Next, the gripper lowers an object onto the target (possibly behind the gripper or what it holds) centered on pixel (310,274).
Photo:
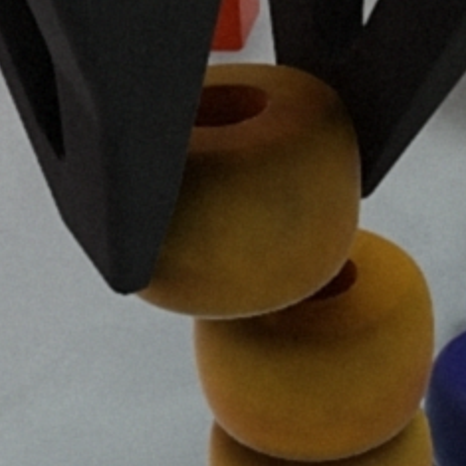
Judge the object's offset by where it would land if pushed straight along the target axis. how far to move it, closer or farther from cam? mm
farther, 2.7 mm

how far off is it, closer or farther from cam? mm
closer, 2.7 mm

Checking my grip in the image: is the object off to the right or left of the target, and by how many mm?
Left, 8.7 mm

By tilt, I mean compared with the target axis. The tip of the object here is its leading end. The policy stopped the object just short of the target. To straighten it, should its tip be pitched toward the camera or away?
Its tip should be pitched away from the camera.

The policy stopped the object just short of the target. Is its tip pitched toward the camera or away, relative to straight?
Its tip is pitched toward the camera.

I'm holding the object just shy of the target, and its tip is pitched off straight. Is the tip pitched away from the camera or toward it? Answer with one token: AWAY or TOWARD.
TOWARD
